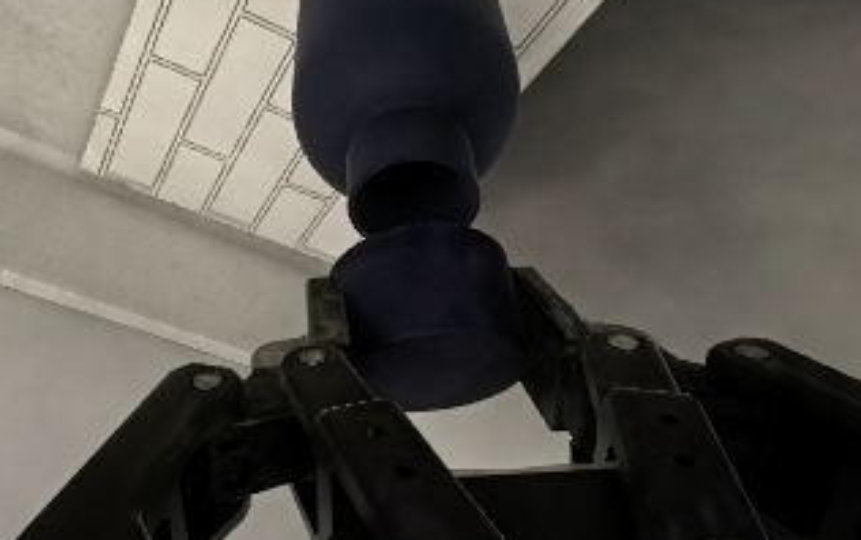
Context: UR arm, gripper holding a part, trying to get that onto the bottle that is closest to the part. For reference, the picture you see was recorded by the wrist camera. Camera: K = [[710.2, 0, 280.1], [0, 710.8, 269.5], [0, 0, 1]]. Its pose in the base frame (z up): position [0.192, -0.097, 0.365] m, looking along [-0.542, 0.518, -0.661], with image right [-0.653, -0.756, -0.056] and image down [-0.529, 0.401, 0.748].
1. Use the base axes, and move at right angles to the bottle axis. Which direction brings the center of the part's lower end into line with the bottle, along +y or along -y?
+y
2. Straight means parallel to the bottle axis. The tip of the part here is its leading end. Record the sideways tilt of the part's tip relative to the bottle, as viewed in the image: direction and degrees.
Left, 3.3°
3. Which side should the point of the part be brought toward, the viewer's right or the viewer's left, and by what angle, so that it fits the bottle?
The viewer's right, 3.3°
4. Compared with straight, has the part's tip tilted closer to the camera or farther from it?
Closer to the camera.
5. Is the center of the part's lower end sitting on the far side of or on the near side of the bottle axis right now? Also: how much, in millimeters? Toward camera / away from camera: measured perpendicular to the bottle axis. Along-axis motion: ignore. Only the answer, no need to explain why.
near side, 8.2 mm
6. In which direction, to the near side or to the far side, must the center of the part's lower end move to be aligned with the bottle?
far side
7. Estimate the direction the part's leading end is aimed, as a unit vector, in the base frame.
[0.18, -0.03, -0.98]
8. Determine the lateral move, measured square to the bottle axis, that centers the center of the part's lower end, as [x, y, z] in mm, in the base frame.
[-7.6, 3.2, 0.0]
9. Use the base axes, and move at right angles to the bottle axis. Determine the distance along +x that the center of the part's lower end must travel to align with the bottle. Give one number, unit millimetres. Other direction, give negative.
-7.6
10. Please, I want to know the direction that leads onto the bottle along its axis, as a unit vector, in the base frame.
[0.00, 0.00, -1.00]
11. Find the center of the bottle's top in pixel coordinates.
[412, 206]
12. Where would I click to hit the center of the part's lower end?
[415, 273]
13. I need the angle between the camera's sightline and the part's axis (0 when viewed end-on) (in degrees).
58.8 degrees
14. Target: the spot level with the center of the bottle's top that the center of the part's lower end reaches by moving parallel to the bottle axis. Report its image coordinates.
[407, 185]
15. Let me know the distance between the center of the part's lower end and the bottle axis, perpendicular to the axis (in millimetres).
8.2 mm
